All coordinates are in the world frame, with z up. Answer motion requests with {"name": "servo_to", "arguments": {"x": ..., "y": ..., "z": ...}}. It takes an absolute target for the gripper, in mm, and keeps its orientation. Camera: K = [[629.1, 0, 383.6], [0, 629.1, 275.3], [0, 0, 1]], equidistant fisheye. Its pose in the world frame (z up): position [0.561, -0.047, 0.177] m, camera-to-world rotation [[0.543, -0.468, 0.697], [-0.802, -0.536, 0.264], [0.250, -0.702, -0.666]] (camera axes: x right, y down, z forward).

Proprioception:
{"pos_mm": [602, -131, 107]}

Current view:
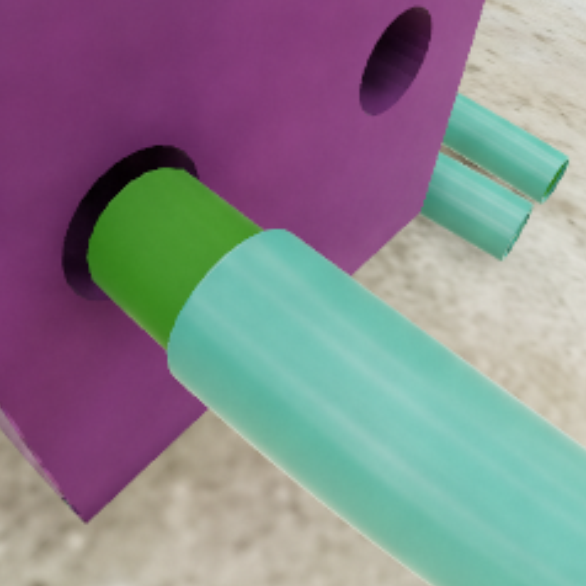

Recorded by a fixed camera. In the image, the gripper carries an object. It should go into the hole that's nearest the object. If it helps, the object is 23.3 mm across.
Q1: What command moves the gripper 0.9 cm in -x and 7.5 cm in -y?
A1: {"name": "servo_to", "arguments": {"x": 593, "y": -206, "z": 107}}

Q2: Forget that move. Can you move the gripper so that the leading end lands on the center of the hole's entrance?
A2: {"name": "servo_to", "arguments": {"x": 603, "y": -129, "z": 105}}
